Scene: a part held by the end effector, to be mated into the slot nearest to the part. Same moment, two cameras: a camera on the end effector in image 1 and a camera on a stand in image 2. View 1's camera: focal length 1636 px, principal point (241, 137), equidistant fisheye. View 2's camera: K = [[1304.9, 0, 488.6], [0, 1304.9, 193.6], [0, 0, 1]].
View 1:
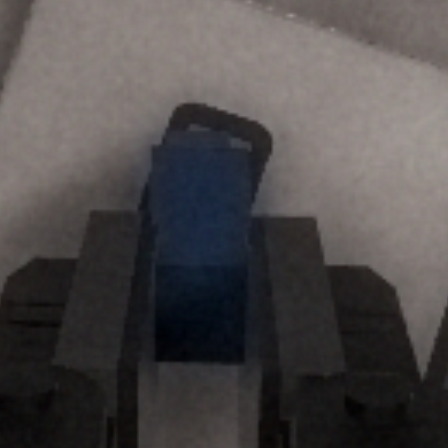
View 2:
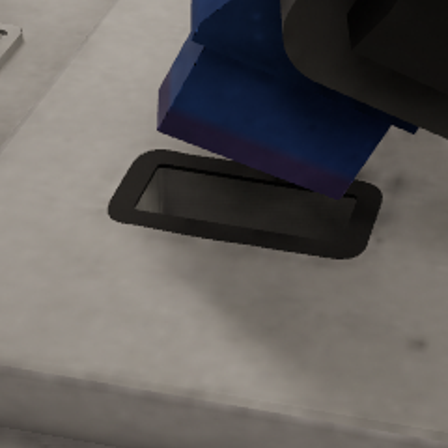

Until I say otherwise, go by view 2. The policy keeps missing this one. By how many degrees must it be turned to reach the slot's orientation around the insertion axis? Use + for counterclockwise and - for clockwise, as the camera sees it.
-18°
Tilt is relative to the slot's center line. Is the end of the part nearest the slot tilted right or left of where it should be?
left
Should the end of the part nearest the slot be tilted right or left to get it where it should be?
right
